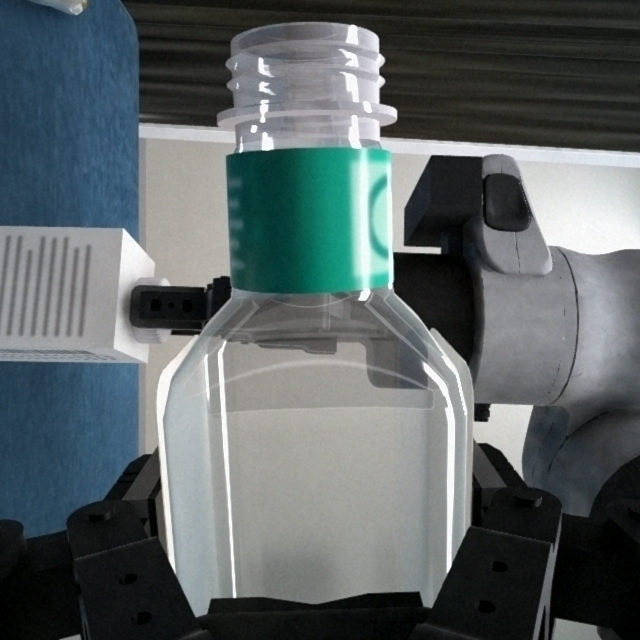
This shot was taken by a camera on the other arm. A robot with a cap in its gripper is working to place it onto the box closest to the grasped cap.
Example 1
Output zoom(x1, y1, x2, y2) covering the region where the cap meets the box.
zoom(40, 150, 330, 440)
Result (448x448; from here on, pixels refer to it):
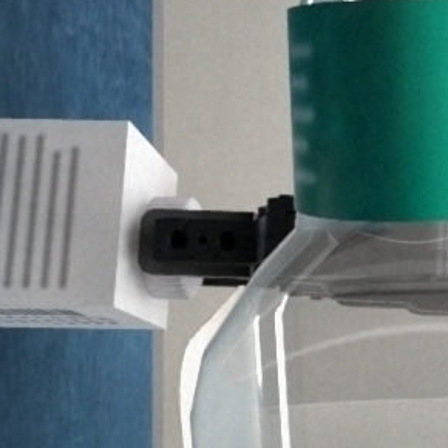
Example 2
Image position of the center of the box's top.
(149, 233)
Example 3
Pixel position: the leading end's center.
(155, 247)
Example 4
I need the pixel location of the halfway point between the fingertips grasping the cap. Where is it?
(179, 250)
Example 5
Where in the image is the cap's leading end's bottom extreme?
(155, 299)
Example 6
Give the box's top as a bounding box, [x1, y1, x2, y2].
[113, 120, 177, 330]
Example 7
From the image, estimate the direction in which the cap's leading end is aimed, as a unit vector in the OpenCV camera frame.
[-1.00, -0.02, 0.00]
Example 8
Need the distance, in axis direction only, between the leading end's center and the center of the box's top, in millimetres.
2.6 mm
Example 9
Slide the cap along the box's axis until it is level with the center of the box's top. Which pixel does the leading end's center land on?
(148, 247)
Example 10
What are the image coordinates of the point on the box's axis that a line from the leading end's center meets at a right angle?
(156, 233)
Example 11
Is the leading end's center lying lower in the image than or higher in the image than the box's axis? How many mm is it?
lower, 5.1 mm
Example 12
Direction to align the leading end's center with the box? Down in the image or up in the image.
up
